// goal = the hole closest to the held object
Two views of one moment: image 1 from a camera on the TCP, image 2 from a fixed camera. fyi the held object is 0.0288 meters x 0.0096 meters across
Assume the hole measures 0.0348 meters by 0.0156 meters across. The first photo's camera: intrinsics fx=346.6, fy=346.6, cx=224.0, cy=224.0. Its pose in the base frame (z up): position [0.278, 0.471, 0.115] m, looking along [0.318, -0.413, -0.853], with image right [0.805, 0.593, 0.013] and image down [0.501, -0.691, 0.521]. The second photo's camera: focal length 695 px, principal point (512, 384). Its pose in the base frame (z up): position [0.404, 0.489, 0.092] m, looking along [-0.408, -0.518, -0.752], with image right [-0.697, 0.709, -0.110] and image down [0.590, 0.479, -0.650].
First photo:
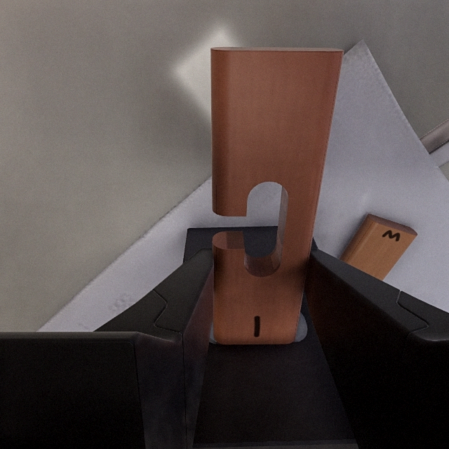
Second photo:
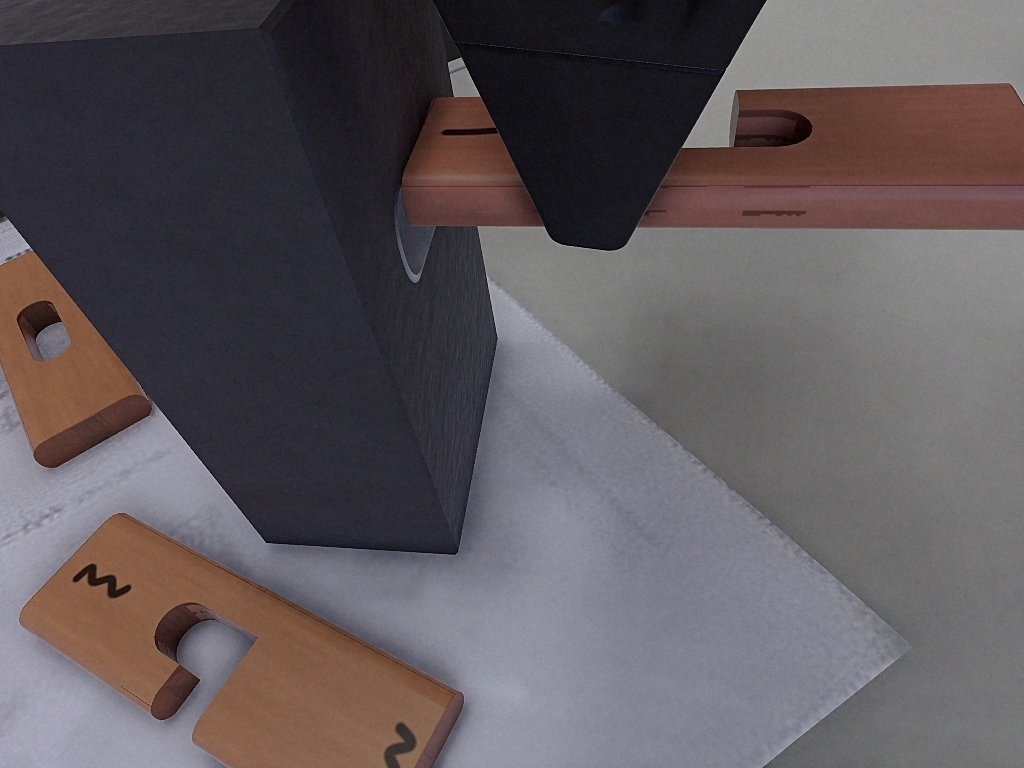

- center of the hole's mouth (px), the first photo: (254, 324)
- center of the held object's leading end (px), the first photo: (254, 333)
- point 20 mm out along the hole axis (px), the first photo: (255, 281)
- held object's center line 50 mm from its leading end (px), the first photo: (264, 207)
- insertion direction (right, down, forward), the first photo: [0.02, 0.85, 0.52]
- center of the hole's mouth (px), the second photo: (426, 187)
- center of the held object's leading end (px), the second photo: (425, 159)
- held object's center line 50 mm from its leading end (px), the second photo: (738, 156)
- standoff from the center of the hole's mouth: 1 mm
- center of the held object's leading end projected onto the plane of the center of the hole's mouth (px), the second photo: (420, 159)
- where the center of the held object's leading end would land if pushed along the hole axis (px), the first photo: (254, 335)

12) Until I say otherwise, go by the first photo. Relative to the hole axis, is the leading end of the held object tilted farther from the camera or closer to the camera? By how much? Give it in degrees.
closer, 1°

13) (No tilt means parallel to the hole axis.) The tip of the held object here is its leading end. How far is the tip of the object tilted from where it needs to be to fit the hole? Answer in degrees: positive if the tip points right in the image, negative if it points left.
-2°

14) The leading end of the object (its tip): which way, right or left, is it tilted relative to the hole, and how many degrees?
Left, 2°

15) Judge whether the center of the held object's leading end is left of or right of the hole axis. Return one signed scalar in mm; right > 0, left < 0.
0

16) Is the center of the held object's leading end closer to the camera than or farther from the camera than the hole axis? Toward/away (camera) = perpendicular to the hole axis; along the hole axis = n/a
closer

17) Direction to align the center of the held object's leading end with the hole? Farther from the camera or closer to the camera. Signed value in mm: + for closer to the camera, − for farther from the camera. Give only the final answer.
-5

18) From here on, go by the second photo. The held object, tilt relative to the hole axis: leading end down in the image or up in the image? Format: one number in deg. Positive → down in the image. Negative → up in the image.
-1
